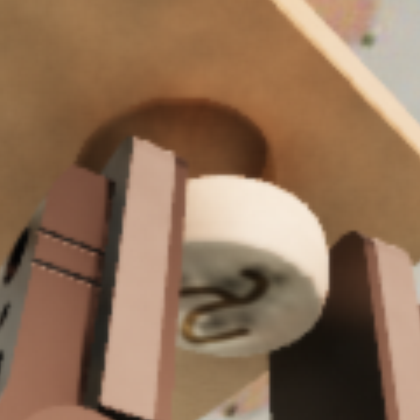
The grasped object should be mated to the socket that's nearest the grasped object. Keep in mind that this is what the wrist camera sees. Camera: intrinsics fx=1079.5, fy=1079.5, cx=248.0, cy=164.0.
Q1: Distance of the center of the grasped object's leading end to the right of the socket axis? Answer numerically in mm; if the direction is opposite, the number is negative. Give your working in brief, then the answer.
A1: Leading end at (228, 236), socket at (174, 184)
Gap along the axis ≈ 12.3 mm
Pushed straight in, it lands at (214, 178)
Its miss has a component of 40.4 px right
Scale that way ≈ 7.66 px/mm
Offset = 40.4 / 7.66 = 5.3 mm
Answer: 5.3
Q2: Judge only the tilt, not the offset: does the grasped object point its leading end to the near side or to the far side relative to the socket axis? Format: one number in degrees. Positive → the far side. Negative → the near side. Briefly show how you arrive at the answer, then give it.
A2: If it were straight, the grasped object would be seen about 40° from end-on
It's seen about 51° from end-on
Its back end leans 51 - 40 = 11° to the far side, so its leading end points to the near side
Answer: -11
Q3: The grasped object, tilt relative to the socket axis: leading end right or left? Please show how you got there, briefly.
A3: Leading end at (228, 236)
10 mm back along its center line: (223, 303)
If it were straight, that would be at (241, 290)
The difference has a component of 20.9 px left
At about 8.71 px/mm, that's 20.9 / 8.71 = 2.4 mm
Its back end leans asin(2.4 / 10) = 14° that way, so its leading end points right
Answer: right
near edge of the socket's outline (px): (154, 99)
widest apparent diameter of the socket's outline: 207 px
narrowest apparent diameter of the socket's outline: 166 px
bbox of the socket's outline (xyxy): [69, 96, 275, 264]
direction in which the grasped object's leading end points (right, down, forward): [0.05, -0.73, 0.68]
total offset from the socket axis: 5.3 mm
